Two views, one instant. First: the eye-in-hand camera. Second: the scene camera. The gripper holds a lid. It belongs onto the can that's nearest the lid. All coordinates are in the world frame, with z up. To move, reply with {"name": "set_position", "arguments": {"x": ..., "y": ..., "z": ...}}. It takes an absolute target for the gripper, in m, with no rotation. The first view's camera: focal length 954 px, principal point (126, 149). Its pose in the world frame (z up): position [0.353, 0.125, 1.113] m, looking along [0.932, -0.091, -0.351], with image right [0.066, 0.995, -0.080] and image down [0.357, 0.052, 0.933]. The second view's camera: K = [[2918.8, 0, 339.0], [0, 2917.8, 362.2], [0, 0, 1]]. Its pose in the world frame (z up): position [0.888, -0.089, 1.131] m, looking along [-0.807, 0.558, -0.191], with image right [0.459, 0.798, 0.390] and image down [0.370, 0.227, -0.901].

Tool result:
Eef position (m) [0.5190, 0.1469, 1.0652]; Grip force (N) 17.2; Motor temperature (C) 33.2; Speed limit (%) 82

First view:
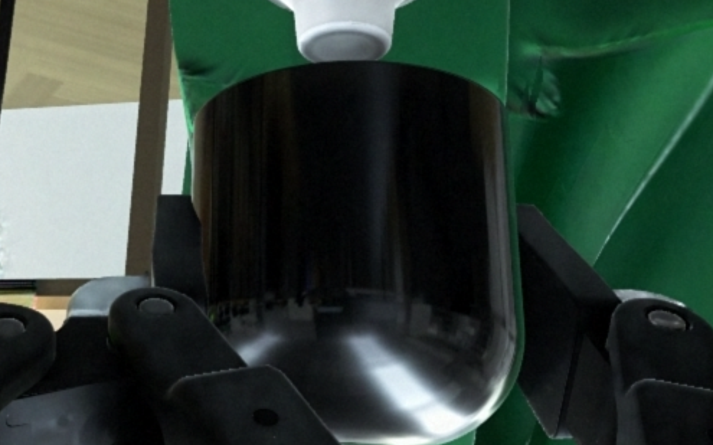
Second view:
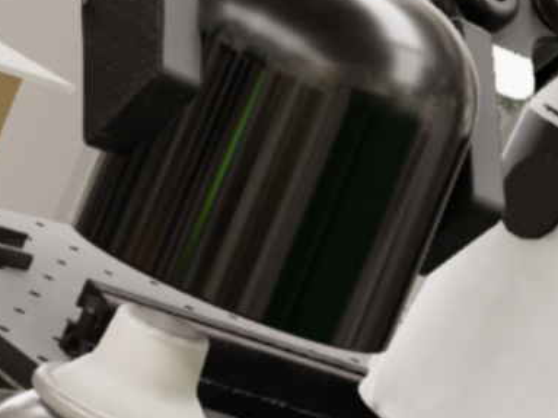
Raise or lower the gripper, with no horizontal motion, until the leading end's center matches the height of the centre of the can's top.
{"name": "set_position", "arguments": {"x": 0.5190, "y": 0.1469, "z": 1.0543}}
